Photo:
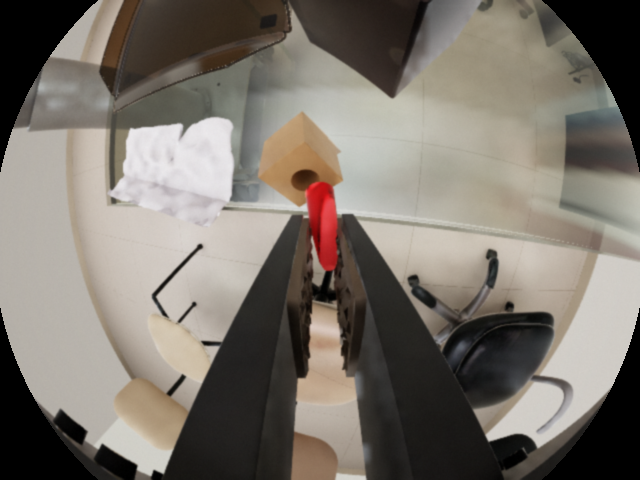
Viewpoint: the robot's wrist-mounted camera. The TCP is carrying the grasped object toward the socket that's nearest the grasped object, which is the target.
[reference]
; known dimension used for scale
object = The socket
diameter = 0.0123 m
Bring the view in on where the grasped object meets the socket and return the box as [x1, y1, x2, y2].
[250, 110, 410, 270]
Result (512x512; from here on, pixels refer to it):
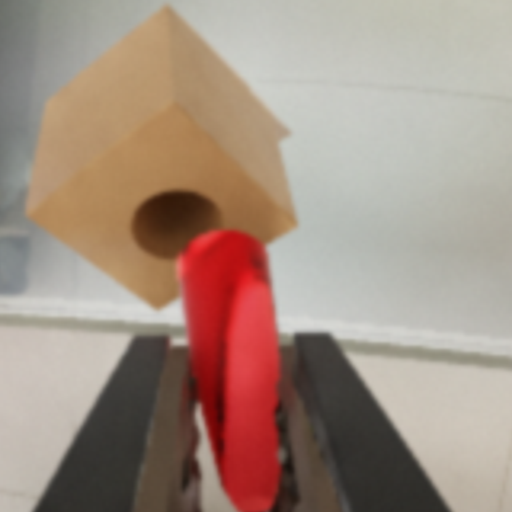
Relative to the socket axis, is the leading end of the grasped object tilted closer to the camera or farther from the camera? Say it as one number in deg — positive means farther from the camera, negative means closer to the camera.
1
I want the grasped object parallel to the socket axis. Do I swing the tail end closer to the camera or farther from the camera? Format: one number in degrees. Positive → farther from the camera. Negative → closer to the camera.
1
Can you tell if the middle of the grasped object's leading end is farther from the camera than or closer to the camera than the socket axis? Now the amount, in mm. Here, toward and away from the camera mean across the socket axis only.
Closer, 3 mm
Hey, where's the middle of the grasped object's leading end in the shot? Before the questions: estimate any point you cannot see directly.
(223, 265)
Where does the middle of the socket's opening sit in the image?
(177, 226)
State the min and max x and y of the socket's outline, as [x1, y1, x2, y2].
[130, 190, 224, 260]
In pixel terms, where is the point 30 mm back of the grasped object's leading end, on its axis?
(251, 486)
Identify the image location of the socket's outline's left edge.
(130, 231)
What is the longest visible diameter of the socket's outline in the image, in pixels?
94 px
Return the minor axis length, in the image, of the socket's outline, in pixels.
70 px
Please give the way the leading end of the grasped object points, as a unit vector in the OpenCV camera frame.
[-0.09, -0.82, 0.57]
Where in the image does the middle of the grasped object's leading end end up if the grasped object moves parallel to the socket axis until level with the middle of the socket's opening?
(216, 207)
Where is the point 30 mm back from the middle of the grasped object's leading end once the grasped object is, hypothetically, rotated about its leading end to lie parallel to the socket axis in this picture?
(248, 488)
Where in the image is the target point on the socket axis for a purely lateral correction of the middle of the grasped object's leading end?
(180, 284)
